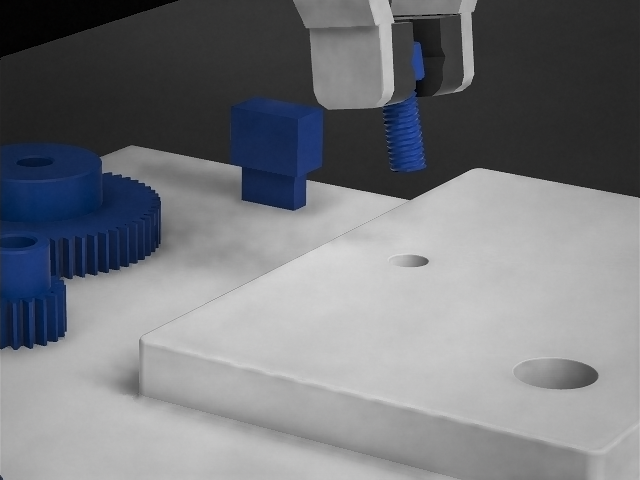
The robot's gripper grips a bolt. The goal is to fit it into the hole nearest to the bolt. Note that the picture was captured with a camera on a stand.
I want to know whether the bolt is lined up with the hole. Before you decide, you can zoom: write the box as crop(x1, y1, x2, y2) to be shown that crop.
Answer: crop(330, 60, 570, 300)
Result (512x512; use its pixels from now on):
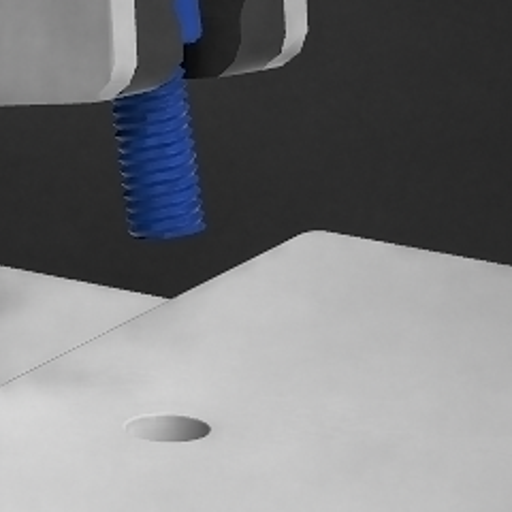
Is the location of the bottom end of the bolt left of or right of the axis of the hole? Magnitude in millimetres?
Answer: 0.7 mm left
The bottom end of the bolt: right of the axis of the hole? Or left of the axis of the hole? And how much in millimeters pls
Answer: 0.7 mm left
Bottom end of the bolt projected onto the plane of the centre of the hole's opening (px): [161, 426]
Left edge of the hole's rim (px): [124, 425]
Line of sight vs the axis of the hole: 71°
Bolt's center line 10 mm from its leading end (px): [154, 138]
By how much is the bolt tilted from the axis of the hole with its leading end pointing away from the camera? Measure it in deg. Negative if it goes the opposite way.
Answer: -7
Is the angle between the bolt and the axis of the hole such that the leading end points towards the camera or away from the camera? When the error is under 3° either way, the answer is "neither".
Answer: Towards
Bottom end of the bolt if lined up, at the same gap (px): [173, 232]
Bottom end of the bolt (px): [167, 232]
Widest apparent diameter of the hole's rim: 84 px
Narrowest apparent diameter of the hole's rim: 27 px
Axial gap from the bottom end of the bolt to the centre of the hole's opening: 21.7 mm
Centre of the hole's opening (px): [167, 427]
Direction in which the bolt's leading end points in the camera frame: [0.14, 0.97, 0.18]
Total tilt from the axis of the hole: 12°
